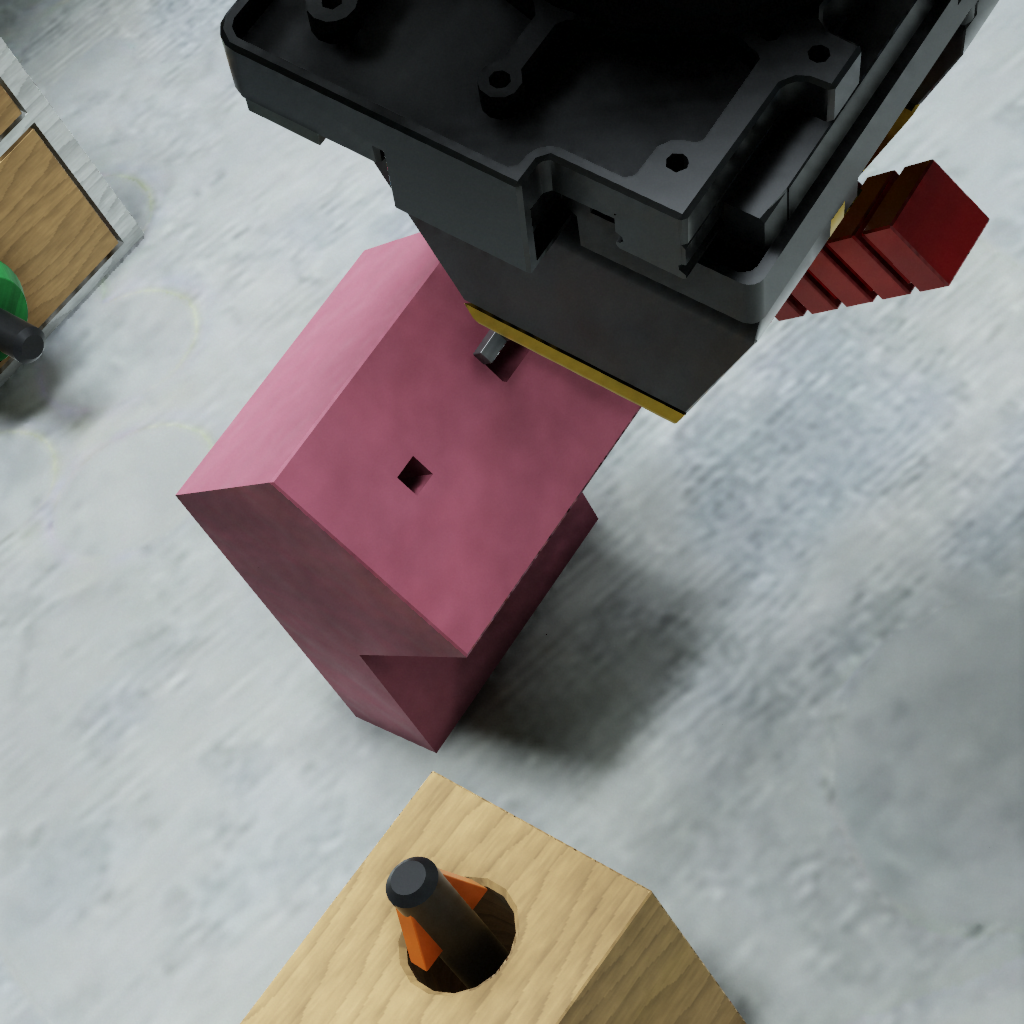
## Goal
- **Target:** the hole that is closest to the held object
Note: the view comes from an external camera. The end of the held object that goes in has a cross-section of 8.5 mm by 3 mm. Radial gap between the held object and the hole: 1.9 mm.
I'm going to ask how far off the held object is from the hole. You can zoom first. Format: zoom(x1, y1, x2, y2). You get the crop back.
zoom(420, 260, 590, 430)
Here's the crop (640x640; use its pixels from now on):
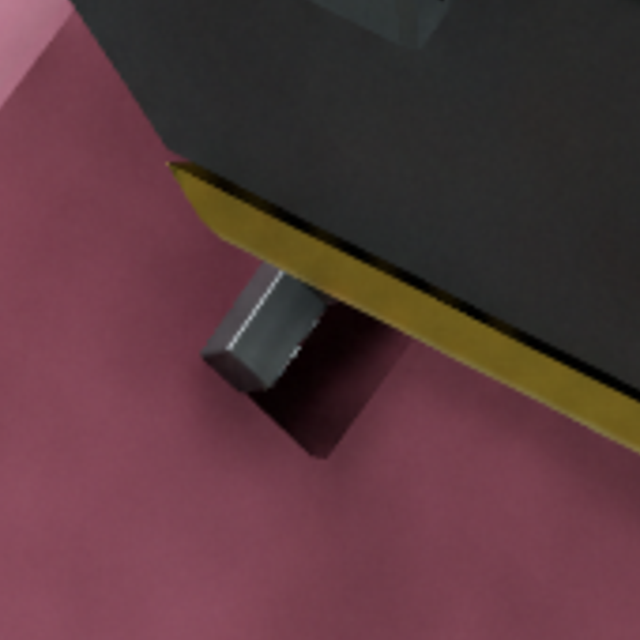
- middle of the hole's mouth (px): (343, 317)
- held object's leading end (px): (266, 306)
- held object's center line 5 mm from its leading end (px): (318, 294)
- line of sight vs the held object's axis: 29 degrees
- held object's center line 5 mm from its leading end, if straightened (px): (318, 295)
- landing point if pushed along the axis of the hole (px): (262, 307)
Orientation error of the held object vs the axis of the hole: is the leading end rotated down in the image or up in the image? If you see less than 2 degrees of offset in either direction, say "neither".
neither
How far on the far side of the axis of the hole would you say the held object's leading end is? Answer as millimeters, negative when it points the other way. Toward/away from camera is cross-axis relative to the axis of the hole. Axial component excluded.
-4.1
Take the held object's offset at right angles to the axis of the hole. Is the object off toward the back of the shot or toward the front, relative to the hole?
Toward the front
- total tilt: 1 degree
